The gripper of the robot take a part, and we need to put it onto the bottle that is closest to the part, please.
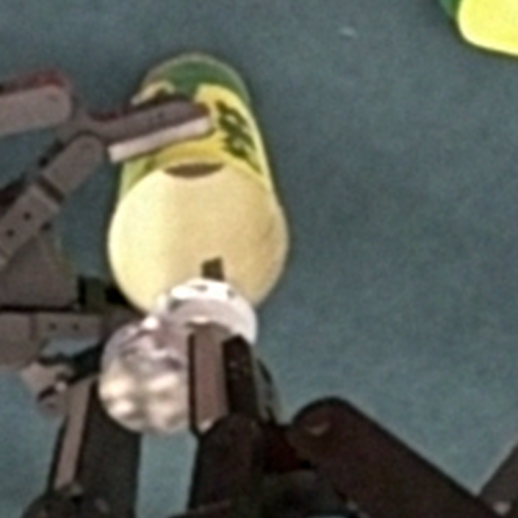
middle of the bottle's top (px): (201, 353)
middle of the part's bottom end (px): (157, 364)
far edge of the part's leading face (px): (159, 406)
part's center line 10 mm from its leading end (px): (155, 388)
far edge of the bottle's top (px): (201, 388)
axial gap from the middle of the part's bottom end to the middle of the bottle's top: 14.0 mm
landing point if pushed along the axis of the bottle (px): (157, 334)
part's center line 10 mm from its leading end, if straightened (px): (156, 389)
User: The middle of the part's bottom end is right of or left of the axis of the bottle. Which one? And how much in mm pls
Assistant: left, 11.8 mm
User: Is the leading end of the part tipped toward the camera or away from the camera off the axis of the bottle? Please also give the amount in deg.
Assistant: away, 1°
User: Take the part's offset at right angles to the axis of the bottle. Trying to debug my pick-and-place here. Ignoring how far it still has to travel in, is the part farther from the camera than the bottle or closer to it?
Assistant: Closer
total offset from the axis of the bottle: 13.6 mm
